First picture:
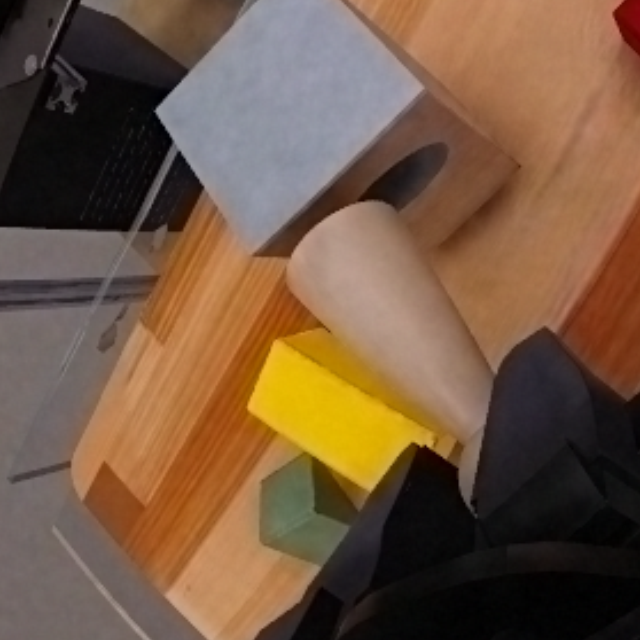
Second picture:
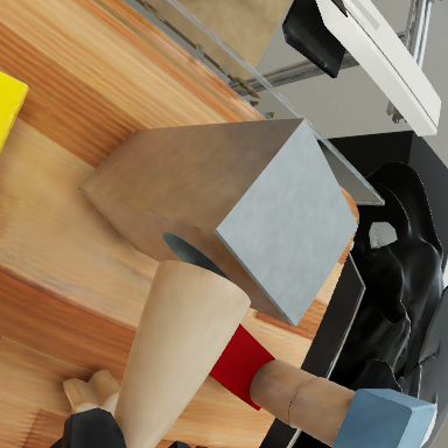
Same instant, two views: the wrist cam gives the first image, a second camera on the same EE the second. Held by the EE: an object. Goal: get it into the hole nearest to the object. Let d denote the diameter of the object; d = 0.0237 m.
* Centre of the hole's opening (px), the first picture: (398, 189)
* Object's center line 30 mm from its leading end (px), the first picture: (444, 374)
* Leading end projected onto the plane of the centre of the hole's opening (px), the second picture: (225, 259)

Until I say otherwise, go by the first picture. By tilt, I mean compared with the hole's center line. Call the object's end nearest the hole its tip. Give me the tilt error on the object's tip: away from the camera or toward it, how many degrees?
Away from the camera, 16°

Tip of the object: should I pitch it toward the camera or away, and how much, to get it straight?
Toward, 16°

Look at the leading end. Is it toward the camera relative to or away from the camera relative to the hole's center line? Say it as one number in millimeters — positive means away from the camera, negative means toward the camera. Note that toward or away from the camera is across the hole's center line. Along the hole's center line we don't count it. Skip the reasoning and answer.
-18.7

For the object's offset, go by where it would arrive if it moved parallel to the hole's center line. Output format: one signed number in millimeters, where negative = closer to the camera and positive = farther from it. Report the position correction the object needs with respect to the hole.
18.7
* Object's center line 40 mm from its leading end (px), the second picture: (131, 441)
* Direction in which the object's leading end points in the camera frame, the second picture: [0.37, -0.73, 0.57]
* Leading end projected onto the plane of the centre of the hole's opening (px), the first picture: (316, 216)
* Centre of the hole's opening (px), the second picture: (197, 263)
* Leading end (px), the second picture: (203, 286)
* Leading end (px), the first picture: (344, 251)
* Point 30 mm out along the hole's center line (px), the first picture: (491, 297)
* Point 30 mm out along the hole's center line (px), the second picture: (133, 338)

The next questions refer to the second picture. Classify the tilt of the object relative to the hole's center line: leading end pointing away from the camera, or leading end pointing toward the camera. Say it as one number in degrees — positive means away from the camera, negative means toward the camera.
9

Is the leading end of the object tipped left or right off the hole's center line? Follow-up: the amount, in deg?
Left, 14°

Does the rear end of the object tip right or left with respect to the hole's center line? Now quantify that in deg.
Right, 14°
